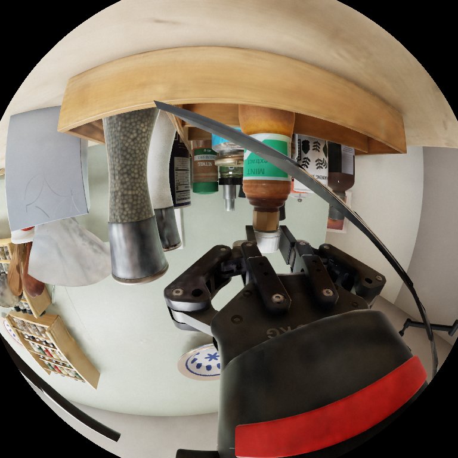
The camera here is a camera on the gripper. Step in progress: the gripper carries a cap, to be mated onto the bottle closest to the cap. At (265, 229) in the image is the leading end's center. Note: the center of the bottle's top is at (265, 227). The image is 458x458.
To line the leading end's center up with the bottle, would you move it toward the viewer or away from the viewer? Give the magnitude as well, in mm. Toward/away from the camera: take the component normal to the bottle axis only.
Hard to tell from this view: probably between 12.0 mm toward and 4.0 mm away. I'd look again from closer, or from another side.

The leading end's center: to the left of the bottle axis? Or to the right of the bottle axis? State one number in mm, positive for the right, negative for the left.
0.0

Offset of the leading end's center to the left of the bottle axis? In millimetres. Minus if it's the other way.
0.0

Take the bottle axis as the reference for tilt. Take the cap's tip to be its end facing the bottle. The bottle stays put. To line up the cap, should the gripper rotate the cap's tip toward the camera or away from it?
Rotate the tip 4° toward the camera.

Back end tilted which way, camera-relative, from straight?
Toward the camera.
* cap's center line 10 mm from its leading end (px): (265, 239)
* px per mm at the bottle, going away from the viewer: 0.3
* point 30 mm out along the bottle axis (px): (263, 256)
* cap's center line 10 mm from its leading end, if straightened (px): (265, 239)
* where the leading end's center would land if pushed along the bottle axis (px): (265, 226)
